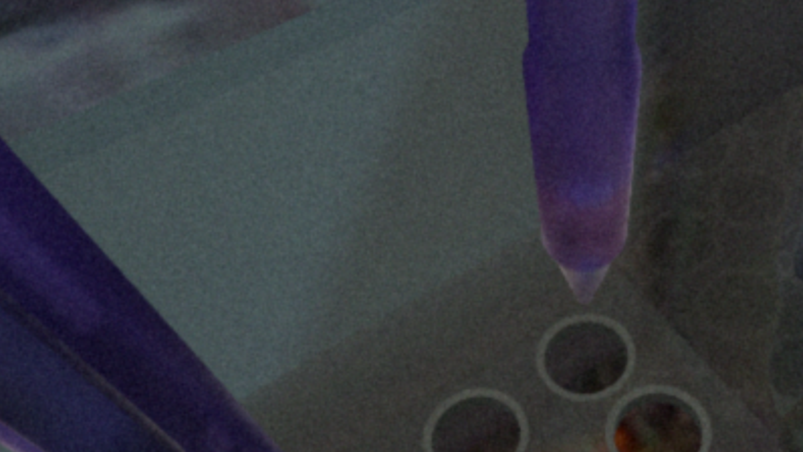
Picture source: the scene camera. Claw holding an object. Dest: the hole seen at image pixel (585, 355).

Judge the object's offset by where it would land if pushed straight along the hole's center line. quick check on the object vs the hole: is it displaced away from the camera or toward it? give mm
away from the camera, 5.9 mm

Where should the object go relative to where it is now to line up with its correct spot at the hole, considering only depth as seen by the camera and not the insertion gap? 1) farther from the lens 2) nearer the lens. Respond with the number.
2

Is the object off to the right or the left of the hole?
It's off to the right.

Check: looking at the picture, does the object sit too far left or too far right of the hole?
Too far right

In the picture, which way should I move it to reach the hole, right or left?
left

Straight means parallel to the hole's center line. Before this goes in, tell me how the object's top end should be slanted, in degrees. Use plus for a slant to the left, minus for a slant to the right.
+3°

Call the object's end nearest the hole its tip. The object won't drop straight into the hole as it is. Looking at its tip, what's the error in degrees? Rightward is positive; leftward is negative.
-3°

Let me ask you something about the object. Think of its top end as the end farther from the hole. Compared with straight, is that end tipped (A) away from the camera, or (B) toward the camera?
B

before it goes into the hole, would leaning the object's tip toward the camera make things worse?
no

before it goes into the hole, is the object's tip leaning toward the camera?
no
